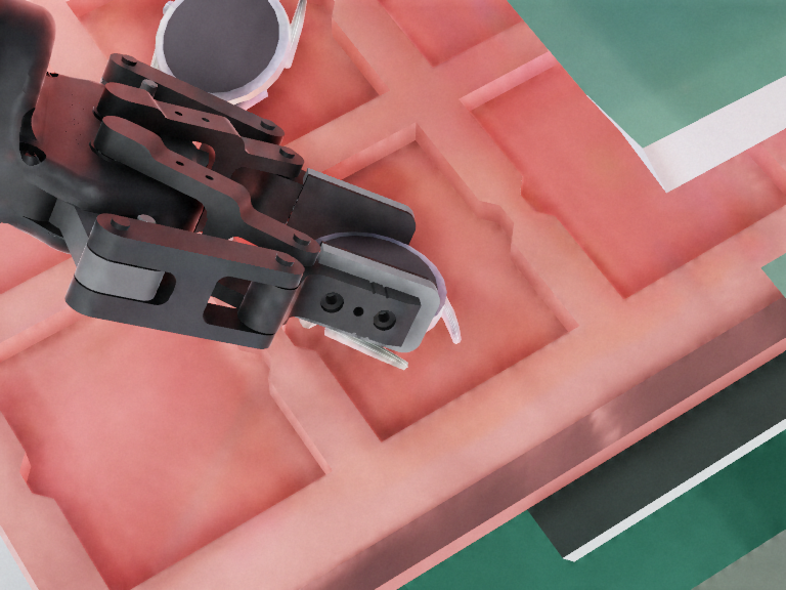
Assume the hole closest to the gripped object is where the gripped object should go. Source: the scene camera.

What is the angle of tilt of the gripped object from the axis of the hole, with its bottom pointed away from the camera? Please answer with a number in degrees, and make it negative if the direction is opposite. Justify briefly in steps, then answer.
If it were straight, the gripped object would be seen about 30° from end-on
It's seen about 52° from end-on
Its top leans 52 - 30 = 22° away from the camera, so its bottom points toward the camera
Answer: -22
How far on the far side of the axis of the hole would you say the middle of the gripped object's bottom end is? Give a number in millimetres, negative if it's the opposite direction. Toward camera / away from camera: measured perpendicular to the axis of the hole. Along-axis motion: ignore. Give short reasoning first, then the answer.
Bottom at (365, 304), hole at (399, 274)
Gap along the axis ≈ 11.8 mm
Pushed straight in, it lands at (365, 323)
Its miss has a component of 49.7 px toward the camera
Scale that way ≈ 2.8 px/mm
Offset = 49.7 / 2.8 = 17.8 mm
Answer: -17.8
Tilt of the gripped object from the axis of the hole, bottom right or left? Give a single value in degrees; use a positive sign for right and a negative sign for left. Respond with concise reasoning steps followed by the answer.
Bottom at (365, 304)
10 mm back along its center line: (371, 278)
If it were straight, that would be at (364, 287)
The difference has a component of 6.6 px right
At about 3.37 px/mm, that's 6.6 / 3.37 = 2.0 mm
Its top leans asin(2.0 / 10) = 12° that way, so its bottom points left
Answer: -12
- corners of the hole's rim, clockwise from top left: (212, 229), (427, 115), (592, 319), (368, 450)
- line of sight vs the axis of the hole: 31°
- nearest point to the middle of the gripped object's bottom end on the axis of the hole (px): (399, 254)
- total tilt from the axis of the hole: 24°
